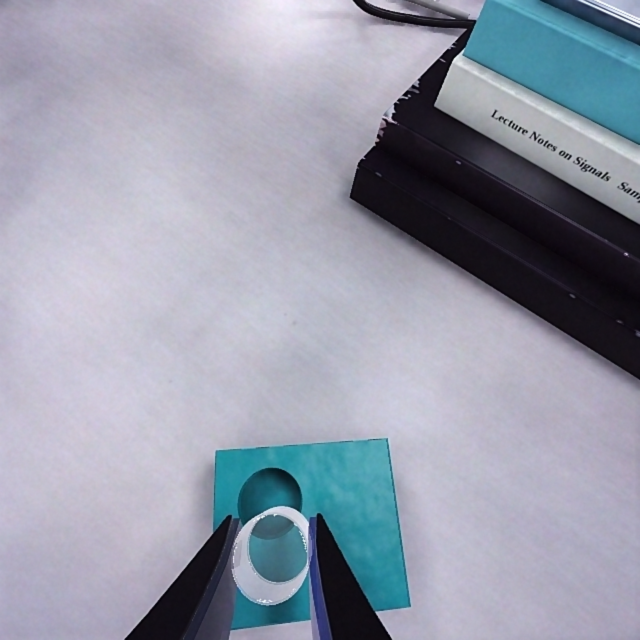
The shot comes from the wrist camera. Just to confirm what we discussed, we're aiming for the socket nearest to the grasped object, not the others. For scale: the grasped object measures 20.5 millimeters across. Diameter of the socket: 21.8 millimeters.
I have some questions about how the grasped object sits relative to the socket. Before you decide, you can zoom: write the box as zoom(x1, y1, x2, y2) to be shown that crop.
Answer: zoom(170, 400, 400, 630)
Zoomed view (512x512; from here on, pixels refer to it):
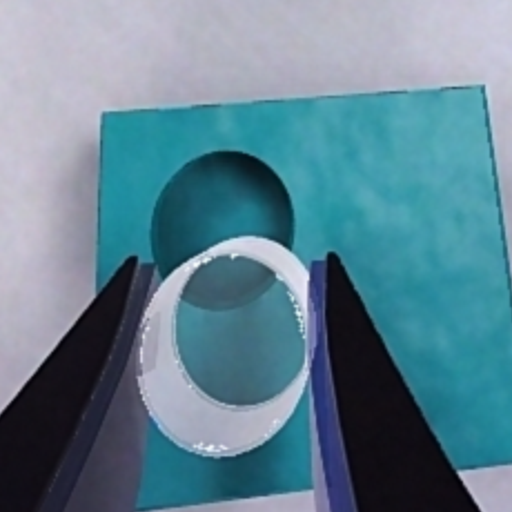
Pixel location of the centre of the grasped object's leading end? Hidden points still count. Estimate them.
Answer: (245, 320)
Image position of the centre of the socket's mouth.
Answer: (223, 227)
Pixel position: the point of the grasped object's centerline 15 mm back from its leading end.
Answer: (233, 336)
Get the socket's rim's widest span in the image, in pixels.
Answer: 162
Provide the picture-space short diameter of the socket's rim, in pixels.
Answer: 143
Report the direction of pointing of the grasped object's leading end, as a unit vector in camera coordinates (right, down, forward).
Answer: [0.00, 0.44, 0.90]
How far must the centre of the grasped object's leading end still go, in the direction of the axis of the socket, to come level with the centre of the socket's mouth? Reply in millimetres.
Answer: Unclear when looking along the axis: roughly 6 to 21 mm. A look from the side would settle it.
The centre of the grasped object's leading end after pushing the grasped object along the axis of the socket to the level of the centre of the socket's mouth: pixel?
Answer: (245, 309)
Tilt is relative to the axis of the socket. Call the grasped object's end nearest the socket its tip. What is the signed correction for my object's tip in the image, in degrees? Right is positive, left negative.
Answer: -5°
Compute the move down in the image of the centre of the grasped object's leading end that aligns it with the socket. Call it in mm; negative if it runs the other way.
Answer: -10.8
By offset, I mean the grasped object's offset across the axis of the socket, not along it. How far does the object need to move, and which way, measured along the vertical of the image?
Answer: 10.8 mm toward the top
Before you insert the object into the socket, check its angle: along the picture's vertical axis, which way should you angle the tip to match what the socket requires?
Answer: Up
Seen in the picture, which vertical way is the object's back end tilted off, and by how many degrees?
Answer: Up, 3°
